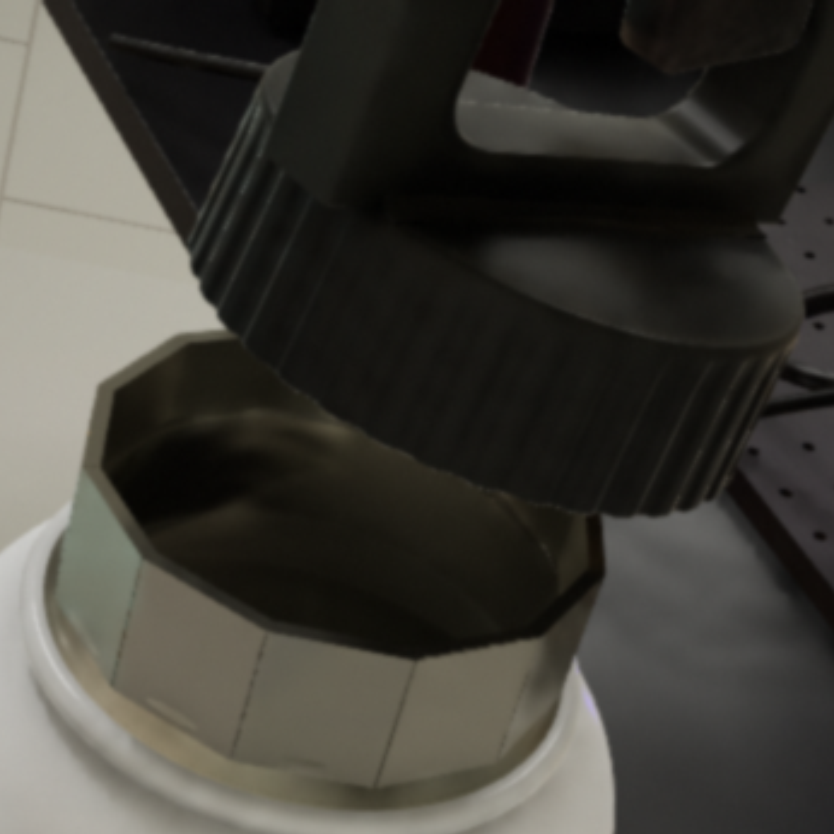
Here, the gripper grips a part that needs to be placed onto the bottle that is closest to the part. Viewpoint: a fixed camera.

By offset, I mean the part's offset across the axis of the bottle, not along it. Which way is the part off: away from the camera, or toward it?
away

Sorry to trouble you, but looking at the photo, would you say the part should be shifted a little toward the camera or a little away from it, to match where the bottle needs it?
toward

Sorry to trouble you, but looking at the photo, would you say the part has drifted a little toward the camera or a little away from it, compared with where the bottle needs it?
away

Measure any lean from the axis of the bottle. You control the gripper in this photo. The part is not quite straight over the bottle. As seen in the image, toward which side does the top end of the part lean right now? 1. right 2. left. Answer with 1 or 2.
1

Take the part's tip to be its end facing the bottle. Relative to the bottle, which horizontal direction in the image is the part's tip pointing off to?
Left

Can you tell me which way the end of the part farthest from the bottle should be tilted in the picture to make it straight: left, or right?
Left

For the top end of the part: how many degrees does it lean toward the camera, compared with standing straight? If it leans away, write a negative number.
-9°

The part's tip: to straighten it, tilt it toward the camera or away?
Away, by 9°.

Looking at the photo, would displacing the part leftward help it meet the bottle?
Yes
